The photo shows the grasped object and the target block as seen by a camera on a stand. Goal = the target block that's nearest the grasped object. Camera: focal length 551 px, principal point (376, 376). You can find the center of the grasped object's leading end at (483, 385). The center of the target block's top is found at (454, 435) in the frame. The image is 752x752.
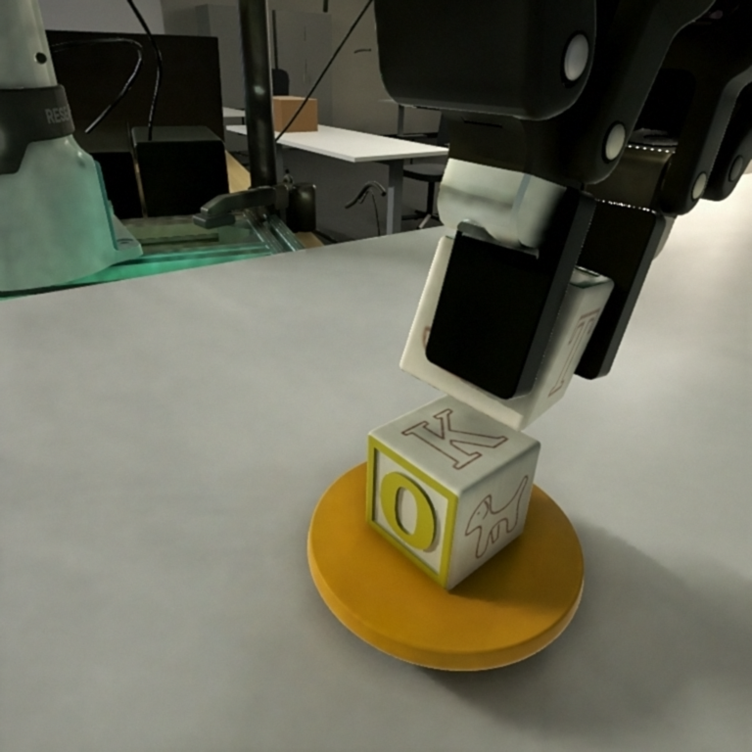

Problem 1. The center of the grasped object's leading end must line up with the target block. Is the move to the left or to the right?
Left
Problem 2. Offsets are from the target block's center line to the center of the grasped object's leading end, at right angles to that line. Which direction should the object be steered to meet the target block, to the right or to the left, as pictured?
It should be steered to the left.
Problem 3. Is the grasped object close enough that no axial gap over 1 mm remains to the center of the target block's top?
No
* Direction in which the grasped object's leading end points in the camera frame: [-0.27, 0.88, 0.39]
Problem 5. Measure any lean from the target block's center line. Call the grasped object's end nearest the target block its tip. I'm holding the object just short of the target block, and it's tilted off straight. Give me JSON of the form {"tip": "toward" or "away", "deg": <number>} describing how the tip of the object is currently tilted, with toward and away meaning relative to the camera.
{"tip": "toward", "deg": 8.5}
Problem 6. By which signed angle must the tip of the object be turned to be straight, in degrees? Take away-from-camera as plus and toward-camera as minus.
+8.5°
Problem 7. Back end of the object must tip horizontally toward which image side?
Left
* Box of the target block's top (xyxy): [365, 390, 544, 496]
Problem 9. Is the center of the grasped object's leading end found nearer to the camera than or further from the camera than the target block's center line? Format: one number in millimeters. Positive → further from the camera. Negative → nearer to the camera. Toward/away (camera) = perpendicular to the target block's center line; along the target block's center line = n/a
1.9
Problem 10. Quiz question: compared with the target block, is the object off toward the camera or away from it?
Away from it
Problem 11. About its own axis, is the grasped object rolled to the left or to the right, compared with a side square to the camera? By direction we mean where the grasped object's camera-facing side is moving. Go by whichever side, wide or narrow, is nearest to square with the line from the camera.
Left
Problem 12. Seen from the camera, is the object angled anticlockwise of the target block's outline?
Yes
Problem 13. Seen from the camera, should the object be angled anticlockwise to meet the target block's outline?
No
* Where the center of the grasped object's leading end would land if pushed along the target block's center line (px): (476, 434)
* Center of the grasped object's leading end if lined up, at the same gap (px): (460, 386)
